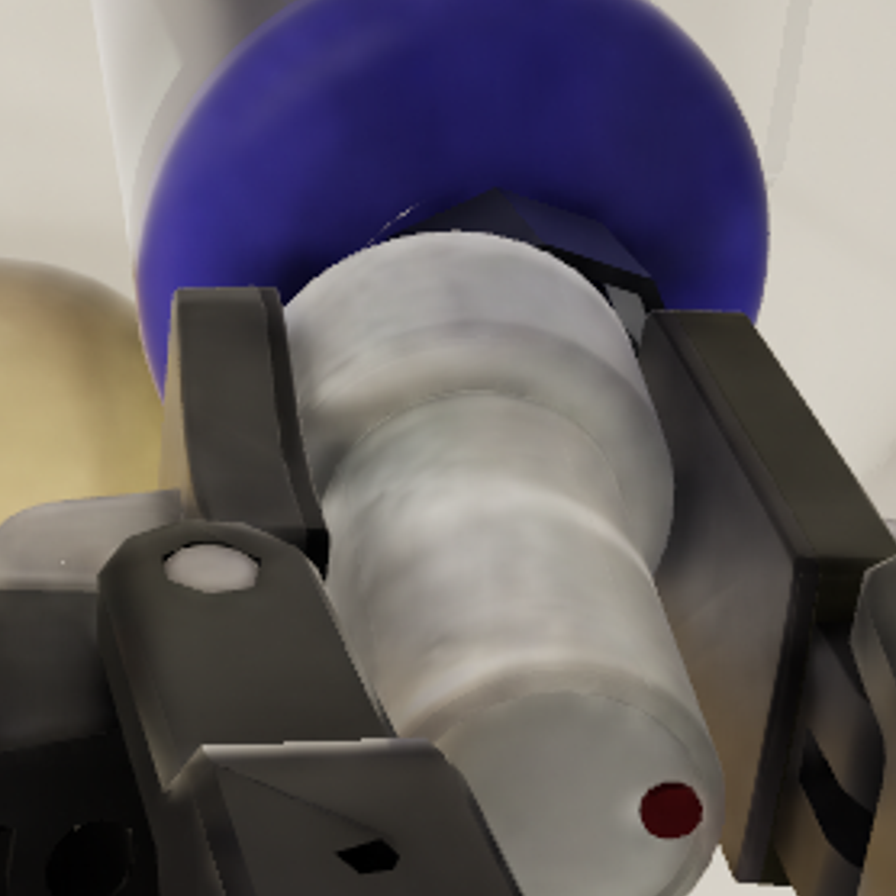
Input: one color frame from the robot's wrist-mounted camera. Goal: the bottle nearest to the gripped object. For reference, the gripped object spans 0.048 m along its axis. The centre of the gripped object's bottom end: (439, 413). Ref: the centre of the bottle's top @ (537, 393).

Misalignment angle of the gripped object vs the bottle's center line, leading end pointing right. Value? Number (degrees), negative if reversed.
6

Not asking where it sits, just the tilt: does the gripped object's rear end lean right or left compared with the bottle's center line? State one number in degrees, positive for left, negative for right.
6

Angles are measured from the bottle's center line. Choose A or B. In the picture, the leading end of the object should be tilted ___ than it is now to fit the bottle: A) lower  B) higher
A

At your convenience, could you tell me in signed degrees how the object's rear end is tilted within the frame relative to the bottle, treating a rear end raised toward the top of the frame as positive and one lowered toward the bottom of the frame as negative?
-2°

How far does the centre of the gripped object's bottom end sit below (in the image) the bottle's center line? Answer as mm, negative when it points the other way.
0.2

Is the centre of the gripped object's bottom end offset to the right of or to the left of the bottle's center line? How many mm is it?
7.7 mm left

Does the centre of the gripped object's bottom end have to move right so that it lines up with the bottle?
yes

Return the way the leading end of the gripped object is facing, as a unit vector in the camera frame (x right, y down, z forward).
[-0.01, -0.39, 0.92]

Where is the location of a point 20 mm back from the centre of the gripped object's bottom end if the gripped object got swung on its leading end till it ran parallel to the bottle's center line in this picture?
(523, 546)

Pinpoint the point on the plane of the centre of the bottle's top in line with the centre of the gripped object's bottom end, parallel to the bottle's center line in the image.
(431, 400)
